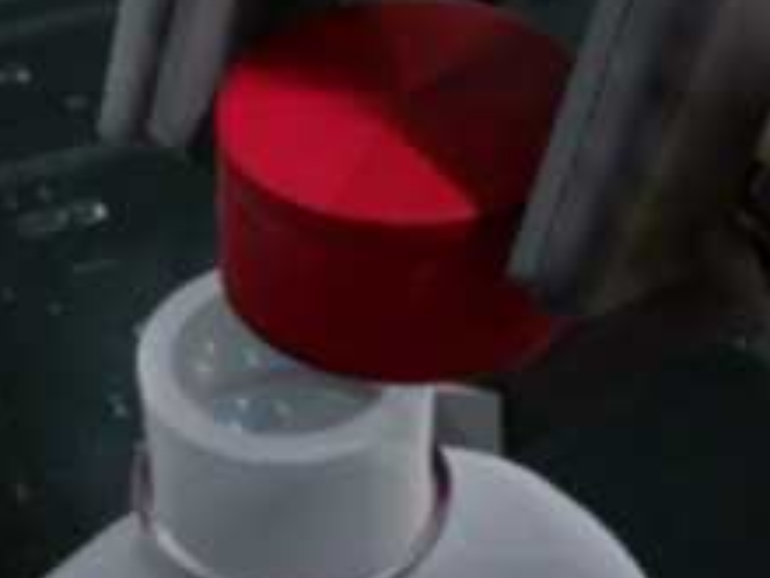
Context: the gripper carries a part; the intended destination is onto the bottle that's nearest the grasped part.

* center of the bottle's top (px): [281, 354]
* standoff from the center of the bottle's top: 0.33 cm
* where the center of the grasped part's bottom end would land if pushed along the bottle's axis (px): [396, 284]
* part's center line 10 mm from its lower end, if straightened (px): [397, 170]

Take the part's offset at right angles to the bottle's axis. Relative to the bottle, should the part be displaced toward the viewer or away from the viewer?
Toward the viewer

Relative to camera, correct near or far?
Near
